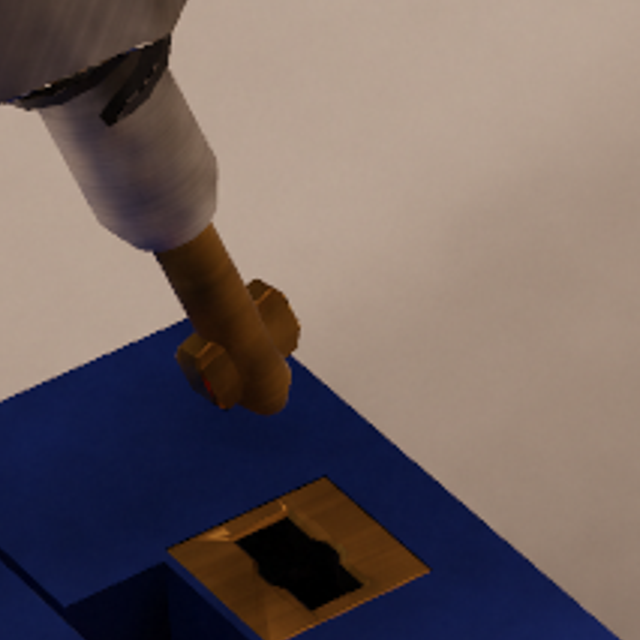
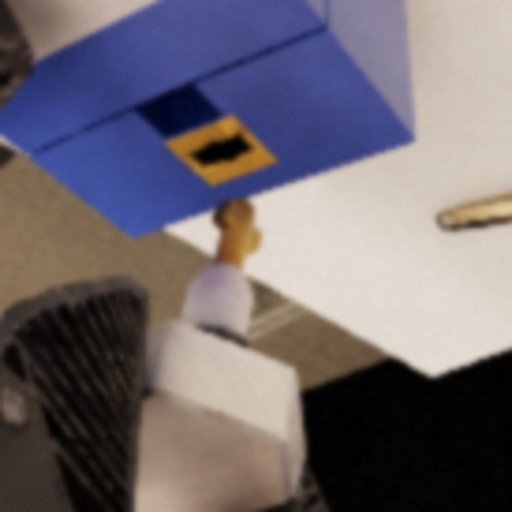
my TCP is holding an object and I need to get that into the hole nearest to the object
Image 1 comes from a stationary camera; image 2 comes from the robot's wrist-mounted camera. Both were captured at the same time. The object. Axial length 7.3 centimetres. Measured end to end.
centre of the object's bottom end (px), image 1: (272,405)
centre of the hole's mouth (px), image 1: (298,559)
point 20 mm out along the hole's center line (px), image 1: (284,388)
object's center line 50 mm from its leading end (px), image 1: (65,19)
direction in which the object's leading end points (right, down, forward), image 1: [0.34, 0.67, 0.66]
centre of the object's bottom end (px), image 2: (243,202)
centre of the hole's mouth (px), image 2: (221,153)
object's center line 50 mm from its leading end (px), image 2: (201,376)
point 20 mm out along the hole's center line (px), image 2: (216,229)
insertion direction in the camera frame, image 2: [0.07, -0.89, 0.45]
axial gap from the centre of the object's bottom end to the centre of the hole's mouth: 14 mm
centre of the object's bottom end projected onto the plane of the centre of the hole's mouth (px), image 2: (246,149)
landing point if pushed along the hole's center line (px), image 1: (282,524)
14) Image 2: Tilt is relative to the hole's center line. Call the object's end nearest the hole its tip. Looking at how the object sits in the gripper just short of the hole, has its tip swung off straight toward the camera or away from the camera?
Its tip has swung 17° away from the camera.
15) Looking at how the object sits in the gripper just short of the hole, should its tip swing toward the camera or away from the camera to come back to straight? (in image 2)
Its tip should swing 17° toward the camera.
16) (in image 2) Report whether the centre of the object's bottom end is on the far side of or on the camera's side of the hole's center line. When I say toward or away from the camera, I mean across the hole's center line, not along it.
camera's side
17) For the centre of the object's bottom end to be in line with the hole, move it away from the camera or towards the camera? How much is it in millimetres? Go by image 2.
away, 2 mm
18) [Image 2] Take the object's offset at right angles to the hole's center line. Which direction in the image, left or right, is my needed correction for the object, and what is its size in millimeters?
Left, 5 mm
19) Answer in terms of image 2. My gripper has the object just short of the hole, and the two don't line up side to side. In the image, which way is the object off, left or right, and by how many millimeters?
Right, 5 mm
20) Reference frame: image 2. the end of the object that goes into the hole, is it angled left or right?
right
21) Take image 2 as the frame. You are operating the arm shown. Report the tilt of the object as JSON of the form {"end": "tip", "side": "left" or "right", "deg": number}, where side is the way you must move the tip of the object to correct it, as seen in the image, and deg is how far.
{"end": "tip", "side": "left", "deg": 7}
